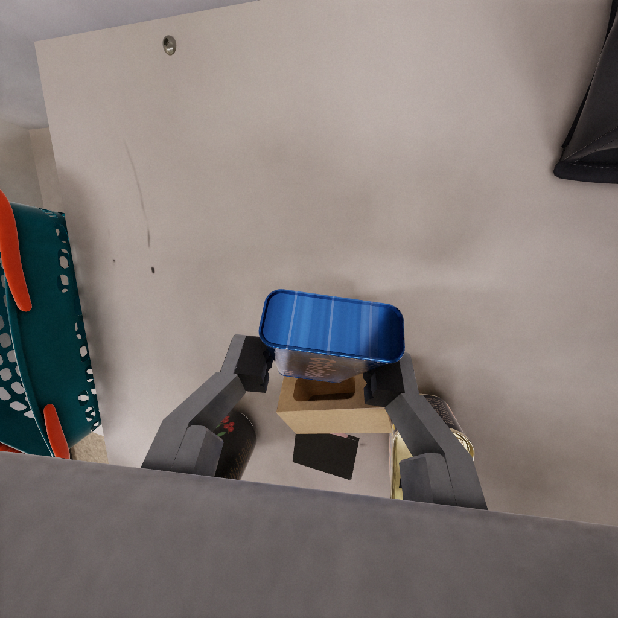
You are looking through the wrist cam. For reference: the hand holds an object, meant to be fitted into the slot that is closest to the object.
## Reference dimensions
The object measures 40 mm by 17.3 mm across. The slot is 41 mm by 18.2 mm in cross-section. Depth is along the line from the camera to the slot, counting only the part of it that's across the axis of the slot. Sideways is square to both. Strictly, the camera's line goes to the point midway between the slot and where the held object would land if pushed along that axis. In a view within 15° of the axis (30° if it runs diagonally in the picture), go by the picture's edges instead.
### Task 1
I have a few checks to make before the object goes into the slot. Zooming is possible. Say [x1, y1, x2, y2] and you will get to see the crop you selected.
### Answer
[220, 290, 440, 510]
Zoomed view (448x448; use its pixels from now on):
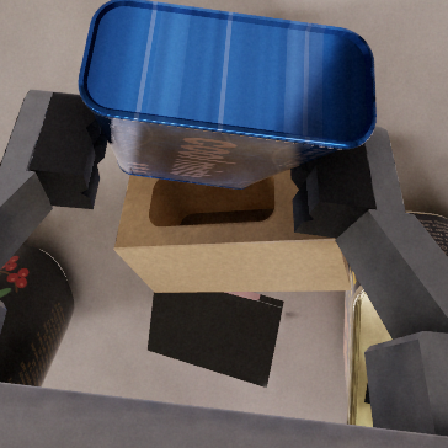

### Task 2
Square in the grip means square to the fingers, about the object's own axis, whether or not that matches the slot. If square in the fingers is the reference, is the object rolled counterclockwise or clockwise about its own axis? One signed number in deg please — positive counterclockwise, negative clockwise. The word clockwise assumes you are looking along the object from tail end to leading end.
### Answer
-1

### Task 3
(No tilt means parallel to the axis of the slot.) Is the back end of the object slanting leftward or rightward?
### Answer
It slants rightward.

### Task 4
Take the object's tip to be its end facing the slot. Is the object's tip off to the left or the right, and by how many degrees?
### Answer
The left, 8°

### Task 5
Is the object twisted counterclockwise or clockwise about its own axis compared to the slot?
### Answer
Clockwise

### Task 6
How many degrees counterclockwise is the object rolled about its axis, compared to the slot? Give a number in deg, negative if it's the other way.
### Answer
-4

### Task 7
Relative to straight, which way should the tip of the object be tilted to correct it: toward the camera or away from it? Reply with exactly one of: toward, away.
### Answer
toward

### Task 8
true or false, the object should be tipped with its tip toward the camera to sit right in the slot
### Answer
true

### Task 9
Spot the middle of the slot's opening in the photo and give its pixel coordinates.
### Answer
(210, 196)

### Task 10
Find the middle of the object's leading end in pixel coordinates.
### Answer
(187, 151)

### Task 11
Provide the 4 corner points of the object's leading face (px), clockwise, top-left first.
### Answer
(124, 113), (257, 131), (253, 192), (114, 173)

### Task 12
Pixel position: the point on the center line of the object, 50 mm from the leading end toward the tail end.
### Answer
(207, 114)

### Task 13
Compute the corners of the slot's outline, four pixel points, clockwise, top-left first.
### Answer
(155, 176), (273, 165), (275, 220), (146, 227)

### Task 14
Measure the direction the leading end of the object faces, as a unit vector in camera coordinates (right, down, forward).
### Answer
[-0.06, 0.37, 0.93]

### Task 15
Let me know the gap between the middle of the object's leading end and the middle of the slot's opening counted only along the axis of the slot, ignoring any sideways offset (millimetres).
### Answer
22.1 mm

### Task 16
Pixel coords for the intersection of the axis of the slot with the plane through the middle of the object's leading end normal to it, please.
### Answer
(187, 157)

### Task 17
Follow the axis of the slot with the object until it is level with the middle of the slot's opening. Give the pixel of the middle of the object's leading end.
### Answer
(209, 191)
